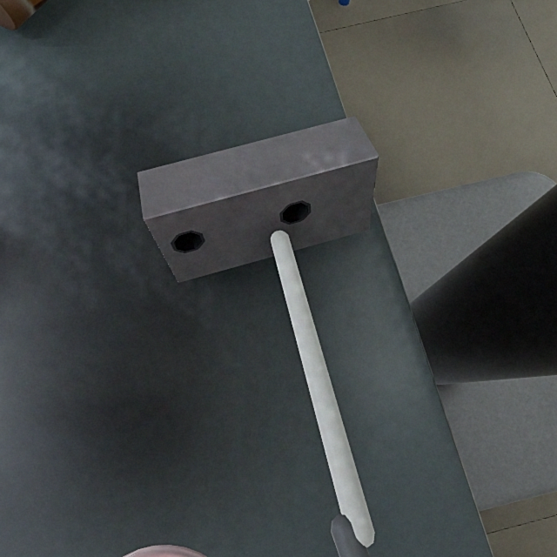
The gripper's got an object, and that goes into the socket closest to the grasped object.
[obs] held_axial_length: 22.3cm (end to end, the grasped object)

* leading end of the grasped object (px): (277, 233)
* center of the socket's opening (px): (295, 212)
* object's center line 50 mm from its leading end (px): (327, 371)
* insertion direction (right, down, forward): [-0.26, -0.80, 0.54]
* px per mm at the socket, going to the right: 3.1
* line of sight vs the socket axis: 50°
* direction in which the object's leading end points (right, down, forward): [-0.27, -0.79, 0.55]
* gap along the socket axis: 2.9 mm
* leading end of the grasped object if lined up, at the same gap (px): (298, 219)
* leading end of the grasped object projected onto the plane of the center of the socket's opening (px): (275, 226)
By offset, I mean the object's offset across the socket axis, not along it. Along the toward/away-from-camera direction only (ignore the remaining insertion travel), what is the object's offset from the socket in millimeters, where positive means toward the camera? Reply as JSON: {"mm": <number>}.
{"mm": -2.9}
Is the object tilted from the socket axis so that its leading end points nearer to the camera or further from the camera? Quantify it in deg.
further, 1°
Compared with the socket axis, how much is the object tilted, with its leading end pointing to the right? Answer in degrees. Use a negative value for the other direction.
-1
